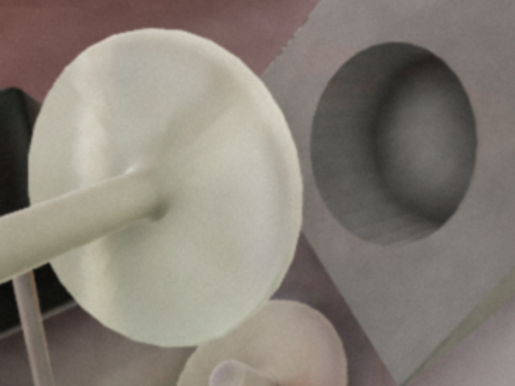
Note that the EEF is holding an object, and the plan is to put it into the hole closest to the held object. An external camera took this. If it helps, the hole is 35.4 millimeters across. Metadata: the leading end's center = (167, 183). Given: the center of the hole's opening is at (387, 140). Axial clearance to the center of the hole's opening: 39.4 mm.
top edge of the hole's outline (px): (382, 42)
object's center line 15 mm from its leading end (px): (21, 241)
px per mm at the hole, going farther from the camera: 4.7
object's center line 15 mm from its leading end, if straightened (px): (1, 203)
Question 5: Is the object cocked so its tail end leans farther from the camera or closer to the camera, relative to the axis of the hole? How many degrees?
closer, 9 deg
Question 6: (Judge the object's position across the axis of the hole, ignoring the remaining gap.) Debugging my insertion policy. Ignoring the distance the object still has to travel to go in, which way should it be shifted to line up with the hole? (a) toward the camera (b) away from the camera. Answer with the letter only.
a
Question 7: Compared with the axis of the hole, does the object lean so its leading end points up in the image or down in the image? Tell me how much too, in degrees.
up, 13 deg
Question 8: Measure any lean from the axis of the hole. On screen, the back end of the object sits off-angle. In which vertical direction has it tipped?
Down
